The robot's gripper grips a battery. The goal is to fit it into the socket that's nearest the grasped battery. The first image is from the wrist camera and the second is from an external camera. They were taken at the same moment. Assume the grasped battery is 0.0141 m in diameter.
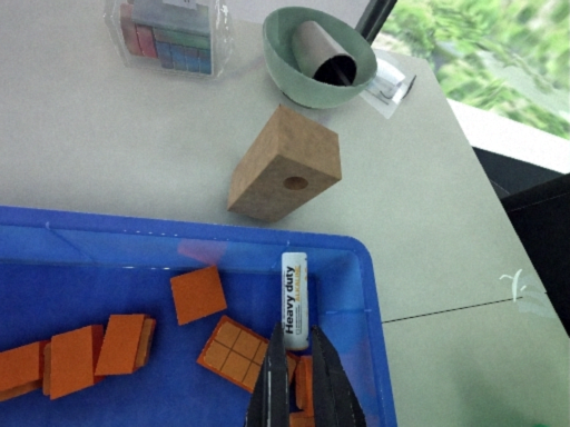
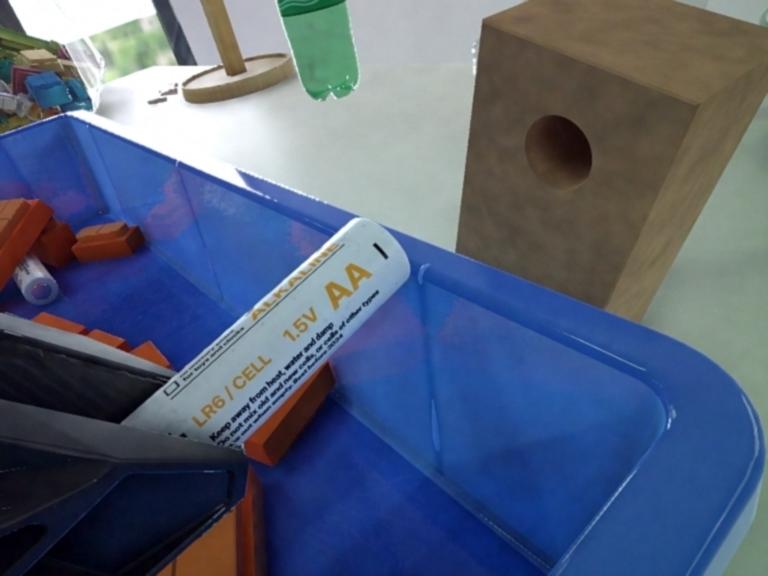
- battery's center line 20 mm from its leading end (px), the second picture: (299, 324)

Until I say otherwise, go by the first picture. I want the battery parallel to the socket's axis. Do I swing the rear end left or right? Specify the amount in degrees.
1° left

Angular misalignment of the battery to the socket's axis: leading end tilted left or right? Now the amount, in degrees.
1° left
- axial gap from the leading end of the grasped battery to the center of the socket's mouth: 48.5 mm
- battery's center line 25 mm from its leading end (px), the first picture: (294, 298)
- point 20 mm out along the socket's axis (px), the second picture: (495, 192)
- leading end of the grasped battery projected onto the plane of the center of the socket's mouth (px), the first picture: (295, 181)
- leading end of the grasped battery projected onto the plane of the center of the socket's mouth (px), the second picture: (553, 144)
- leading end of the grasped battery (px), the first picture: (294, 253)

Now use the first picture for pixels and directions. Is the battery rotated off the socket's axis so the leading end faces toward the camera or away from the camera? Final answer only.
toward
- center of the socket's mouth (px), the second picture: (556, 153)
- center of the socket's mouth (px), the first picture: (295, 183)

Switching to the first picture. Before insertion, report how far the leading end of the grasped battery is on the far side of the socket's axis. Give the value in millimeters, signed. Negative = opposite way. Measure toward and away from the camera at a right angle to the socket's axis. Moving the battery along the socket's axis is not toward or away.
-2.1

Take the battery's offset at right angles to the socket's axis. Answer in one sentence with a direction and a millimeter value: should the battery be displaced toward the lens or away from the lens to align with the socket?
It should be displaced 2.1 mm away from the lens.
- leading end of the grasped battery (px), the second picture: (382, 247)
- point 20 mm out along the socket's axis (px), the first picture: (295, 210)
